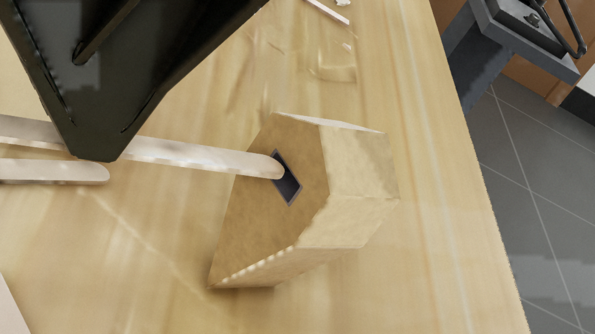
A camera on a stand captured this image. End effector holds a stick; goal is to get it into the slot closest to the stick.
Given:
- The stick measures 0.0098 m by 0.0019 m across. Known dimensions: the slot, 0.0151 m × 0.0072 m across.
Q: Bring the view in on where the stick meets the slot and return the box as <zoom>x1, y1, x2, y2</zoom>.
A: <zoom>180, 70, 350, 240</zoom>
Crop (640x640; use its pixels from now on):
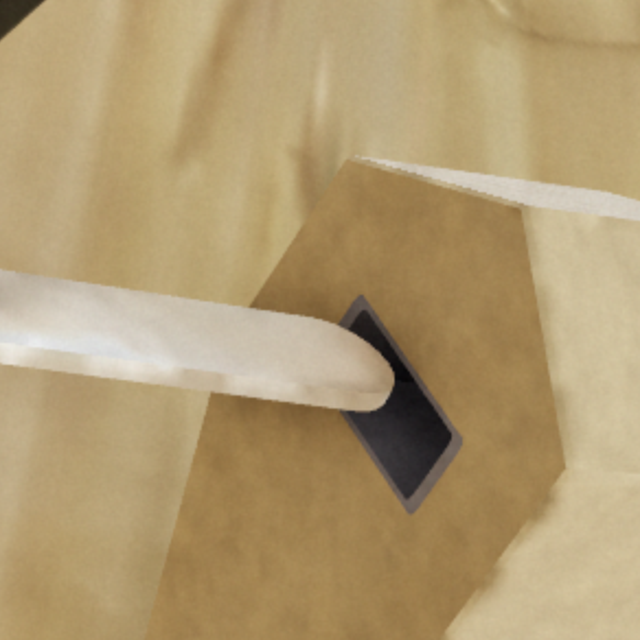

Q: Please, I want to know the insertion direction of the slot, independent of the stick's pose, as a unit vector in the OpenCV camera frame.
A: [0.72, 0.06, 0.69]

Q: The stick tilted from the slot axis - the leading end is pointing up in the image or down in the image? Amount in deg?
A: Down, 3°

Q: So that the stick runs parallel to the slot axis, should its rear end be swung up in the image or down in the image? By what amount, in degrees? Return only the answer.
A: Down, 3°

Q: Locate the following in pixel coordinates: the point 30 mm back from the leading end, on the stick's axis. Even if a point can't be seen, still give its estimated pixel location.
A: (56, 323)

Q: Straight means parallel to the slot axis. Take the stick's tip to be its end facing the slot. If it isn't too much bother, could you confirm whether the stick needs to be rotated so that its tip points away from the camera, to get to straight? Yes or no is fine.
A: Yes

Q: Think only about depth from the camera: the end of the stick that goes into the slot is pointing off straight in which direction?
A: Toward the camera

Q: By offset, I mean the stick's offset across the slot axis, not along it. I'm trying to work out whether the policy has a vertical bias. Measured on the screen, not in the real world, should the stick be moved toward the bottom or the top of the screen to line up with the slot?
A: Bottom

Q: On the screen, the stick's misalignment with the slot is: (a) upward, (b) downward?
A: (a) upward

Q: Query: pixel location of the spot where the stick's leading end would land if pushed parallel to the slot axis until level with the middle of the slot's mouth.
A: (411, 373)

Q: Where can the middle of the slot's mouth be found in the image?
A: (385, 403)

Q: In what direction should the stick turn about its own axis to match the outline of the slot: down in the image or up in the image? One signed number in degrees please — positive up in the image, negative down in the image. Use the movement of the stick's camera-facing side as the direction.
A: -5

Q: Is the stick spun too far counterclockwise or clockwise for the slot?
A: Counterclockwise

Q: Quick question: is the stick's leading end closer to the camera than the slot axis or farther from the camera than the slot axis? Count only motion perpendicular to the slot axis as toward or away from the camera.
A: Closer

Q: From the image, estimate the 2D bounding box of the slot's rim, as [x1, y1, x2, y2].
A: [319, 306, 454, 502]

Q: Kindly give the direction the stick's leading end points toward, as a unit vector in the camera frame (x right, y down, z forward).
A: [0.77, 0.12, 0.62]

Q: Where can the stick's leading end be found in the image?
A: (383, 371)

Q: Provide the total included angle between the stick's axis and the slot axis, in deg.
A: 6°
